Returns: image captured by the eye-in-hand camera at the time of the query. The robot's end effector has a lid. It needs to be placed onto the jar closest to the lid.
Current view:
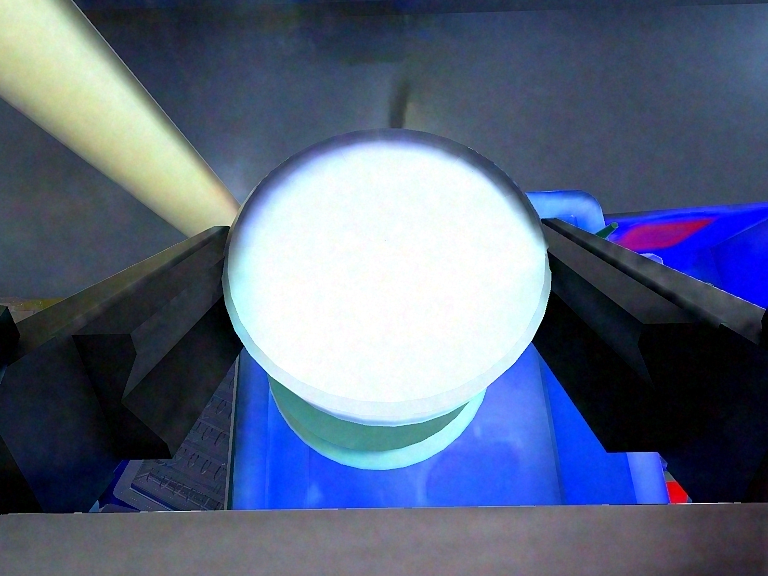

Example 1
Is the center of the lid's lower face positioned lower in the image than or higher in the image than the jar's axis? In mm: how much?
higher, 9.4 mm
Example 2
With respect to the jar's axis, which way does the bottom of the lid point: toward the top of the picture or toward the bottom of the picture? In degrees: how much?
down, 9 deg
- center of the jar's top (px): (375, 328)
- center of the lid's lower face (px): (386, 284)
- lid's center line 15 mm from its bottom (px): (385, 253)
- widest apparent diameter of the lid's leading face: 271 px
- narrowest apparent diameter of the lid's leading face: 245 px
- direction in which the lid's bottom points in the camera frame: [0.02, 0.43, 0.90]
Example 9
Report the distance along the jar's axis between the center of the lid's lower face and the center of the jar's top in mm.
Unclear from nearly end-on: about 4 to 15 mm. A look from the side would settle it.
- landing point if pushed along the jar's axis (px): (386, 294)
